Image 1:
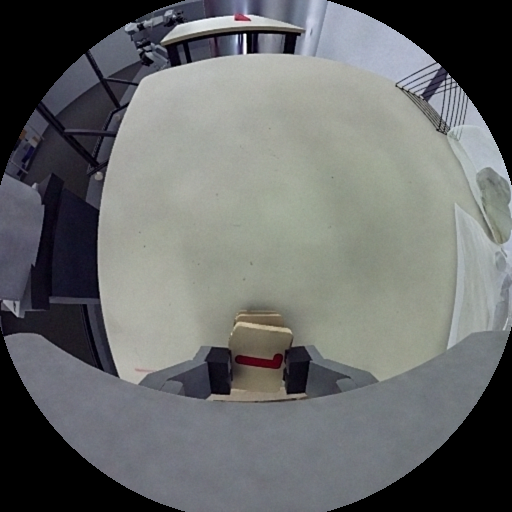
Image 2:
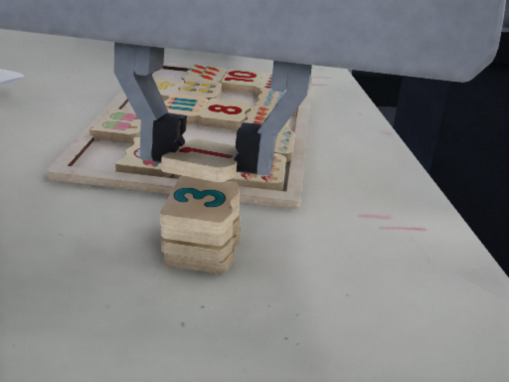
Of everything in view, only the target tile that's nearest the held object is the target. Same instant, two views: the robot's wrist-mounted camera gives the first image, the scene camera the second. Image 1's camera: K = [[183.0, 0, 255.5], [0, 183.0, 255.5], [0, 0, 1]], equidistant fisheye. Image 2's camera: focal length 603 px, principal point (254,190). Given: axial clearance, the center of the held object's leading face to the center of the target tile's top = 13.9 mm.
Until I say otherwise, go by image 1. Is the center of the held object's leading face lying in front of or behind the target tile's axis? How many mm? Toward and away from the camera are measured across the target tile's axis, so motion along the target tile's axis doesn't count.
1.6 mm behind
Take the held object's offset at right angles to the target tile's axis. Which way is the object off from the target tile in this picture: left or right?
left
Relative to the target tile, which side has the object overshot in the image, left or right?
Left
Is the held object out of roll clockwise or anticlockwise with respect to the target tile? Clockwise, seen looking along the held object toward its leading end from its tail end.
Clockwise
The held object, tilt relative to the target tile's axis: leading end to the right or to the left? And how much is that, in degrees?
1° right
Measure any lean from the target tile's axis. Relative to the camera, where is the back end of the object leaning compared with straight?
Away from the camera
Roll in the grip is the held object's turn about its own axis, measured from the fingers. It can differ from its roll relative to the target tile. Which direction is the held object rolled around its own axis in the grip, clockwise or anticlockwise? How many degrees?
9° clockwise
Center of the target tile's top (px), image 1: (258,346)
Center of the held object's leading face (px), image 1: (256,357)
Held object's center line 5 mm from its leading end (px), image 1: (256,362)
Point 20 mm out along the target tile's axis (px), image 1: (260,358)
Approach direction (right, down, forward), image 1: [-0.02, 0.20, 0.98]
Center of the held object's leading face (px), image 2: (208,166)
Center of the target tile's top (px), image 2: (202,197)
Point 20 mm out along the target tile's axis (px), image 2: (204,154)
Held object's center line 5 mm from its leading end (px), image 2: (209,154)
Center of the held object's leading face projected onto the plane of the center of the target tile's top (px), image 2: (207,195)
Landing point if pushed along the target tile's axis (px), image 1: (255,349)
